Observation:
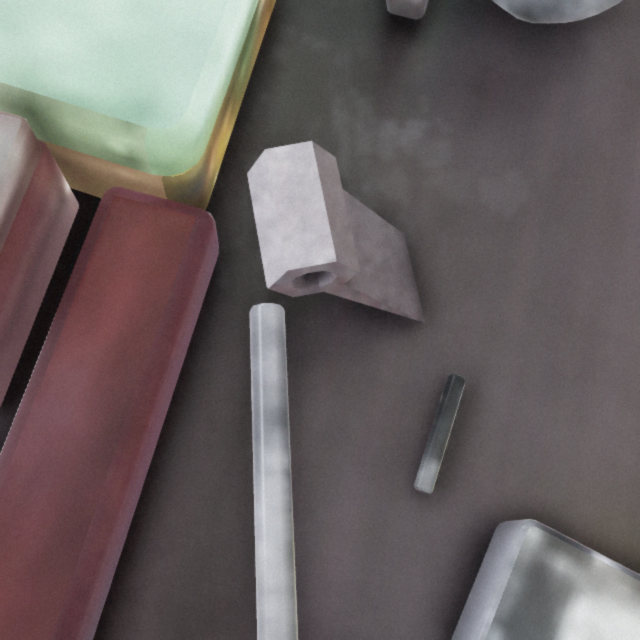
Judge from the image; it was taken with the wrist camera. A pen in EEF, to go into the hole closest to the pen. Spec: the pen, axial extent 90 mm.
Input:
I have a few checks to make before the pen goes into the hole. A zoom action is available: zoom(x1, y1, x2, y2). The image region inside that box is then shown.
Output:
zoom(130, 230, 410, 510)
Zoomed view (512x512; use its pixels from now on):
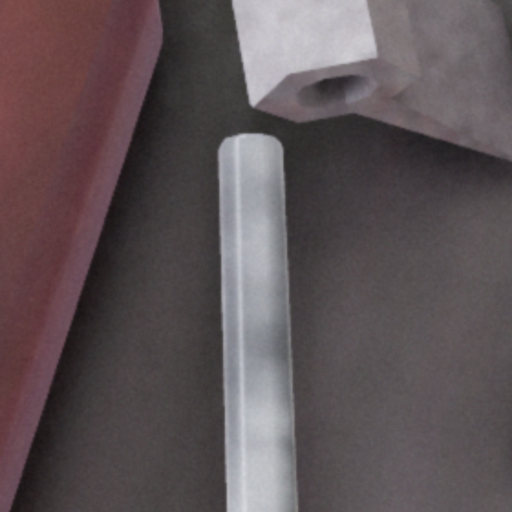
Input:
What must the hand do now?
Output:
Tilt the pen's rear end 7.3° right and 2.3° away from the camera, pivoting on its leading end. Move the pen 0.010 m right and 0.003 m away from the camera. Then push it straight in.
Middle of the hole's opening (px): (336, 92)
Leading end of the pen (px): (250, 141)
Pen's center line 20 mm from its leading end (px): (256, 336)
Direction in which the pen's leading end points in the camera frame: [-0.06, -0.94, 0.33]
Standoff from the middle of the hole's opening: 0.005 m
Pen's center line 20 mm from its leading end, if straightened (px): (283, 334)
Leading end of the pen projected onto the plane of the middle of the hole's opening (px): (242, 97)
